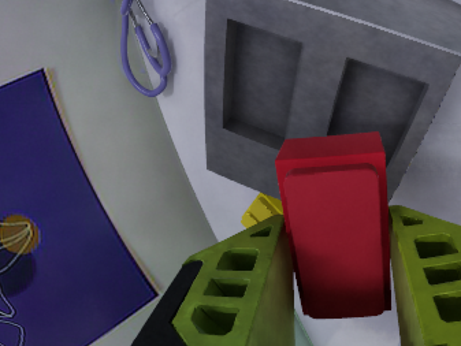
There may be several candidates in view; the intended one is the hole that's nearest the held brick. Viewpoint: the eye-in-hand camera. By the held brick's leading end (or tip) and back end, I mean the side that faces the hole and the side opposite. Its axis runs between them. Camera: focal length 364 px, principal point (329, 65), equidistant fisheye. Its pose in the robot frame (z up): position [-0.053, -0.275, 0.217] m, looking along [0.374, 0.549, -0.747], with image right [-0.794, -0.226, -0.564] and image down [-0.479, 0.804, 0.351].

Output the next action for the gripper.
Swing the held brick's back end 8° left and 25° farther from the camera, pivoting on its leading end. Twist it 21° clockwise, as seen from its back end. Then push it straight in.
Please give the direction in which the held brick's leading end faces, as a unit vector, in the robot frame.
[0.40, 0.43, -0.81]
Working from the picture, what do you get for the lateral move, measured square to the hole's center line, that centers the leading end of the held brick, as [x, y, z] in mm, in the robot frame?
[0.2, 0.0, 0.1]
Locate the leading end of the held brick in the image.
(340, 217)
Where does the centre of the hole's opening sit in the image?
(366, 130)
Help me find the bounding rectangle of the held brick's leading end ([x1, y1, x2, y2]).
[284, 131, 386, 283]
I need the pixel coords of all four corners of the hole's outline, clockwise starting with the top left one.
(346, 56), (429, 84), (381, 186), (316, 164)
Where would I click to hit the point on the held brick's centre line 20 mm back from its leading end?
(339, 249)
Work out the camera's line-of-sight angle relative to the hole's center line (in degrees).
41°
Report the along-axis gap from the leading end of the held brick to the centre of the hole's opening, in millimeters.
50.9 mm
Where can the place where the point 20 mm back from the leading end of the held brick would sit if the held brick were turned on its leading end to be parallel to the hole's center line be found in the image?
(325, 262)
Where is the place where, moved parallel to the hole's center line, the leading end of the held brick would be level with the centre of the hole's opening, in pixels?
(367, 130)
